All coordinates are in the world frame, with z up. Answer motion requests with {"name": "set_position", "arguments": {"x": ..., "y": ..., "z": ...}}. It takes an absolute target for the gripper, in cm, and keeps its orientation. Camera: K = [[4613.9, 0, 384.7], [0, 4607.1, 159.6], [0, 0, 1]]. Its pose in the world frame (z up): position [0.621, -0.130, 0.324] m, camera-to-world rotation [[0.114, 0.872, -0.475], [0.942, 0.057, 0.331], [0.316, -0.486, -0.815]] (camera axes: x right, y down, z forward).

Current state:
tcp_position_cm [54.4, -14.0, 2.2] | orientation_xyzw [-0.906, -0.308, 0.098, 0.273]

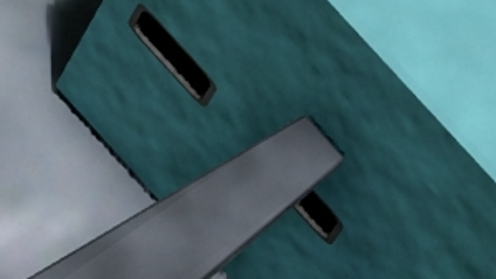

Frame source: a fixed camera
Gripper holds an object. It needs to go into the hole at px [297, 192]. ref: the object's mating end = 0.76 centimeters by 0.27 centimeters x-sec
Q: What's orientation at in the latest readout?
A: [-0.906, -0.308, 0.098, 0.273]
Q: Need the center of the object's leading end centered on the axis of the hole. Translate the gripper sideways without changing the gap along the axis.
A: {"name": "set_position", "arguments": {"x": 54.4, "y": -14.0, "z": 1.3}}
